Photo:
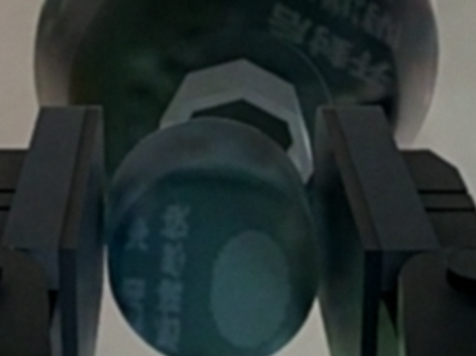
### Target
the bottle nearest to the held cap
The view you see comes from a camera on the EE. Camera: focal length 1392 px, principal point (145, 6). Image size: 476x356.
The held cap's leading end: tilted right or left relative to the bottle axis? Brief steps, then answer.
Leading end at (208, 216)
10 mm back along its center line: (212, 254)
If it were straight, that would be at (206, 253)
The difference has a component of 5.1 px right
At about 9.28 px/mm, that's 5.1 / 9.28 = 0.5 mm
Its rear end leans asin(0.5 / 10) = 3° that way, so its leading end points left
Answer: left
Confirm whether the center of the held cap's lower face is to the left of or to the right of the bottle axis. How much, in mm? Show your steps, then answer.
Leading end at (208, 216), bottle at (234, 160)
Gap along the axis ≈ 17.7 mm
Pushed straight on, it lands at (210, 160)
Its miss has a component of 24.3 px left
Scale that way ≈ 7.89 px/mm
Offset = 24.3 / 7.89 = 3.1 mm
Answer: 3.1 mm left
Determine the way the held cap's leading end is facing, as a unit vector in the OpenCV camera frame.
[0.00, -0.26, 0.97]
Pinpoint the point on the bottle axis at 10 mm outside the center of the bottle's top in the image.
(234, 191)
